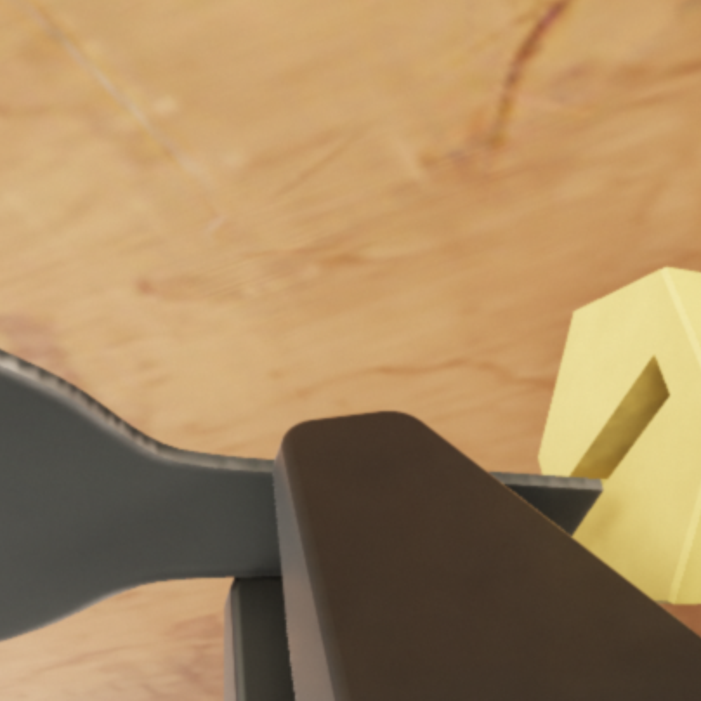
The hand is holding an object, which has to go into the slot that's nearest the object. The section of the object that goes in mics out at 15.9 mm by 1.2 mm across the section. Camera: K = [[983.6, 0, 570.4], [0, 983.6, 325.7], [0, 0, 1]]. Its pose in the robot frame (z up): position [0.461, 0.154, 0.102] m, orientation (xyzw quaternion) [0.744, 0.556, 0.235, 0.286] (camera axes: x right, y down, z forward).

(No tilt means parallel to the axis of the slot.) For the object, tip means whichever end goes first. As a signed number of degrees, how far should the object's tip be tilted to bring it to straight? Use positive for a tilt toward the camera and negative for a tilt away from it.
-3°
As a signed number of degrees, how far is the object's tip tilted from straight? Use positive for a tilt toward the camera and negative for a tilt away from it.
+3°
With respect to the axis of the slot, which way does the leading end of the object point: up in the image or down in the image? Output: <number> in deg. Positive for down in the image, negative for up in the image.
-1
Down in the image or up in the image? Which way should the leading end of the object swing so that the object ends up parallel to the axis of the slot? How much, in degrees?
1 degree down
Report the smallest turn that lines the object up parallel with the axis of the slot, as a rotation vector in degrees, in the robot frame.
[-1, 0, -3]
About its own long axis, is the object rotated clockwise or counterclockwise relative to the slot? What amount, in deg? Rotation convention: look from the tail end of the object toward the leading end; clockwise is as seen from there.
2 degrees clockwise
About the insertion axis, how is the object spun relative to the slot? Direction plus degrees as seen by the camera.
CW 2°
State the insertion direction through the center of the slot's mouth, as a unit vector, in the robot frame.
[0.62, 0.75, -0.22]
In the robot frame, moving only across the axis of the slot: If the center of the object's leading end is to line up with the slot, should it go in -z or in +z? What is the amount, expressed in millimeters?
6 mm -z
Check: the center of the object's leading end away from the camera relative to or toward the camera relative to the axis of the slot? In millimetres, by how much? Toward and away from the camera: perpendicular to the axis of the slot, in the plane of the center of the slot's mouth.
1 mm away
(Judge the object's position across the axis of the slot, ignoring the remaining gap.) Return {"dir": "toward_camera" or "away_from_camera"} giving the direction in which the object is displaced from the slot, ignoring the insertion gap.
{"dir": "away_from_camera"}
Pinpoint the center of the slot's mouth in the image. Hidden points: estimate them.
[615, 439]
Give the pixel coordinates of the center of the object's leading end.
[574, 525]
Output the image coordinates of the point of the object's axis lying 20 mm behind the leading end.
[363, 523]
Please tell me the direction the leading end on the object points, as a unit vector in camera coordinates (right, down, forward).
[0.91, 0.09, 0.40]
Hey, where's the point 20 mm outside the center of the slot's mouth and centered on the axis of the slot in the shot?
[416, 425]
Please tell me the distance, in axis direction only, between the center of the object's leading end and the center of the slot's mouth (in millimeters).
3
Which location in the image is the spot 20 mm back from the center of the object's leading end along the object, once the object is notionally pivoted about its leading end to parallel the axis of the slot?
[366, 520]
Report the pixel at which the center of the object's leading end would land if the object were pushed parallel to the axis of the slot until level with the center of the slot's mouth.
[605, 526]
